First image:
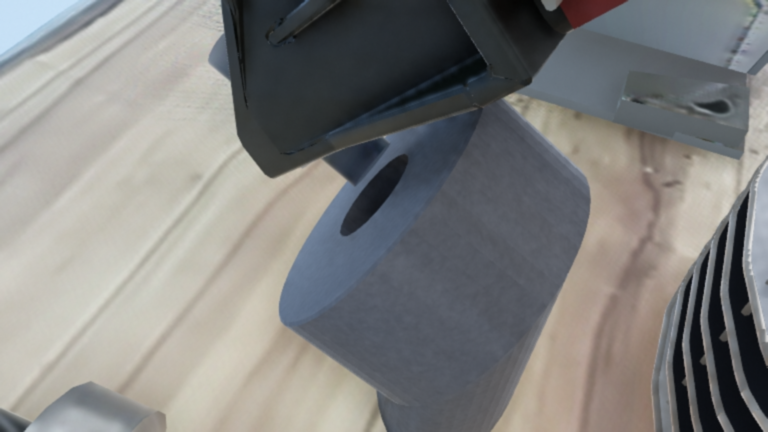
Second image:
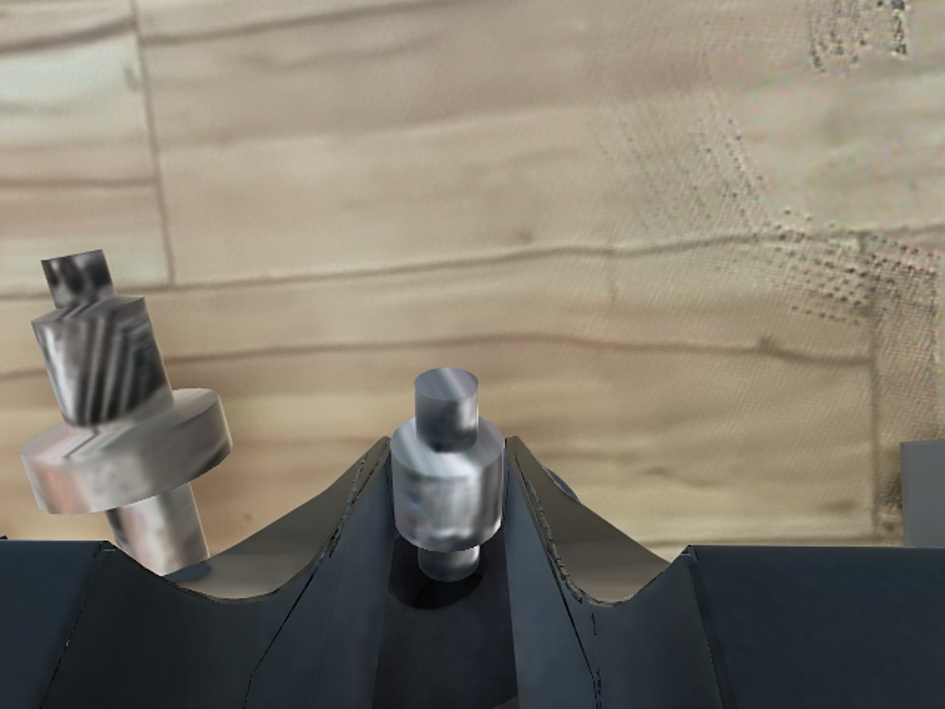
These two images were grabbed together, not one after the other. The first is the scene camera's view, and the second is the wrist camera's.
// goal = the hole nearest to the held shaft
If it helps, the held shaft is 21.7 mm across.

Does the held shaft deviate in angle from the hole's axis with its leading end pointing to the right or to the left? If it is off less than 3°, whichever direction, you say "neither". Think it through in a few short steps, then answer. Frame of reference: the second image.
Leading end at x=448, y=559
30 mm back along its center line: x=447, y=442
If it were straight, that would be at x=415, y=463
The difference has a component of 38.2 px to the right
At about 5.28 px/mm, that's 38.2 / 5.28 = 7.2 mm
Its back end leans asin(7.2 / 30) = 14° that way, so its leading end points to the left
Answer: Left
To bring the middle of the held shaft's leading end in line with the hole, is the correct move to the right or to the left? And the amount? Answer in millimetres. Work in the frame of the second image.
Left, 2.7 mm
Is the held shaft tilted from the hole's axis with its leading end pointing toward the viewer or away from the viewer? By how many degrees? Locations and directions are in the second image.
Toward, 7°
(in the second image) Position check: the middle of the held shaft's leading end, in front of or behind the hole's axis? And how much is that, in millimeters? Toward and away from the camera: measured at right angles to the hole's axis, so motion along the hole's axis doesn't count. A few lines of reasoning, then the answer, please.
The second image: leading end at x=448, y=559, hole at x=435, y=560
The first image: leading end at x=372, y=164, hole at x=373, y=194
Let g be the gap along the axis, d the offset away from the second image's camera, and s the offset to the right in the second image
s ≈ 2.7 mm
In the second image it looks -0.7 mm out along the axis: 0.61 g + 0.79 d - 0.01 s = -0.7
In the first image it looks 4.4 mm out along the axis: 0.97 g + 0.11 d + 0.21 s = 4.4
Solving: g = 4.4 mm, d = -4.3 mm
Answer: In front, 4.3 mm
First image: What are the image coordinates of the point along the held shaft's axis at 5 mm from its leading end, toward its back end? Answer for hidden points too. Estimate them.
x=355, y=150
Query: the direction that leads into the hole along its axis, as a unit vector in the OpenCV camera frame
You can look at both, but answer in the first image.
[0.75, 0.60, 0.27]
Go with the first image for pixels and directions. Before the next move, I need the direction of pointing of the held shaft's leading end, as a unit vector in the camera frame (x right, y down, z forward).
[0.77, 0.64, 0.00]
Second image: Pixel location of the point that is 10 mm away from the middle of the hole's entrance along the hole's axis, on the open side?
x=425, y=532
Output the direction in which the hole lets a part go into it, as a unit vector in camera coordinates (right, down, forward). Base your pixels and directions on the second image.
[0.19, 0.77, 0.61]
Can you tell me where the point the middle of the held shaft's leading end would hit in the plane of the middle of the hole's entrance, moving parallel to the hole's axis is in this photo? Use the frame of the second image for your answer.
x=453, y=571
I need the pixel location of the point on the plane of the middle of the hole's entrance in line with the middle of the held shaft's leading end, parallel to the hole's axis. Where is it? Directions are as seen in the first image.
x=387, y=177
